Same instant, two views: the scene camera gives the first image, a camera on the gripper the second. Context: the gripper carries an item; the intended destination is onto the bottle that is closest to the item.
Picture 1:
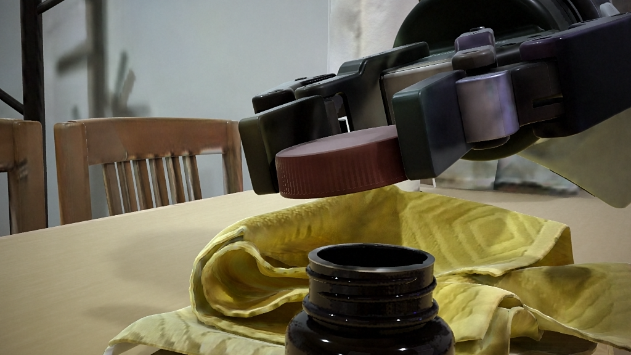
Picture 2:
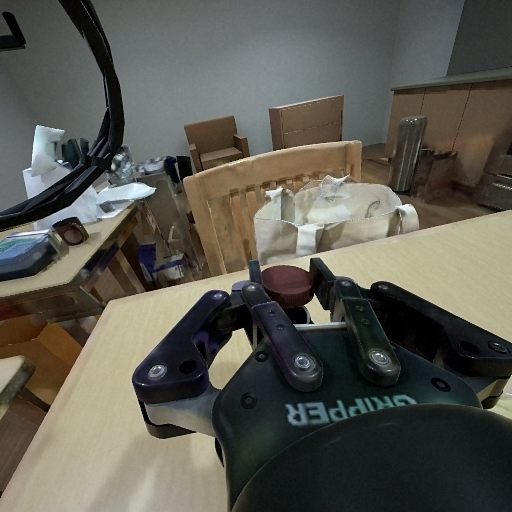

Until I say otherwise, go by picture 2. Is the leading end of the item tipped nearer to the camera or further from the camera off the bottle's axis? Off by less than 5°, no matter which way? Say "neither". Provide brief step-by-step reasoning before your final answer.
If it were straight, the item would be seen about 46° from end-on
It's seen about 56° from end-on
Its rear end leans 56 - 46 = 10° further from the camera, so its leading end points nearer to the camera
So: Nearer
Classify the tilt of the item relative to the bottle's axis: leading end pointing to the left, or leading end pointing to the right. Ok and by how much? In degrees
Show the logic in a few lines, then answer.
Leading end at (285, 290)
10 mm back along its center line: (285, 278)
If it were straight, that would be at (284, 280)
The difference has a component of 2.0 px to the right
At about 1.4 px/mm, that's 2.0 / 1.4 = 1.4 mm
Its rear end leans asin(1.4 / 10) = 8° that way, so its leading end points to the left
So: Left, 8°
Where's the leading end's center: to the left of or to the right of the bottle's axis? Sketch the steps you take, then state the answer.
Leading end at (285, 290), bottle at (286, 316)
Gap along the axis ≈ 21.5 mm
Pushed straight on, it lands at (287, 309)
Its miss has a component of 1.7 px to the right
Scale that way ≈ 1.29 px/mm
Offset = 1.7 / 1.29 = 1.3 mm
So: Right
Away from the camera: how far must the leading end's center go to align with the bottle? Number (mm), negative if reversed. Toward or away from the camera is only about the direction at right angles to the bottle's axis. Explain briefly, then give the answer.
Picture 2: leading end at (285, 290), bottle at (286, 316)
Picture 1: leading end at (356, 178), bottle at (371, 255)
Let g be the gap along the axis, d the offset away from picture 2's camera, and s the offset to the right in picture 2
s ≈ 1.3 mm
In picture 2 it looks 18.6 mm out along the axis: 0.64 g + 0.77 d = 18.6
In picture 1 it looks 20.1 mm out along the axis: 0.98 g - 0.18 d + 0.11 s = 20.1
Solving: g = 21.5 mm, d = 6.3 mm
So: -6.3
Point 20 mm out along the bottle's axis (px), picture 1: (373, 183)
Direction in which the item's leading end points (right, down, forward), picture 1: [0.20, 0.97, 0.15]
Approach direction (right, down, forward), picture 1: [-0.02, 1.00, 0.10]
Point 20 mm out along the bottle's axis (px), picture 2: (284, 298)
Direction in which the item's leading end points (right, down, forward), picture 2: [0.01, 0.90, 0.43]
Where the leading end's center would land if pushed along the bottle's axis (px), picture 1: (355, 258)
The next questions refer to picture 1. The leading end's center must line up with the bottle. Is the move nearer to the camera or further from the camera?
Further
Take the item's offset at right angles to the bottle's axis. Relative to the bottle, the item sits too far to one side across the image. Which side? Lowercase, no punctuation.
left
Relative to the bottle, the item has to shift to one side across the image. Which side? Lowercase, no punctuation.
right
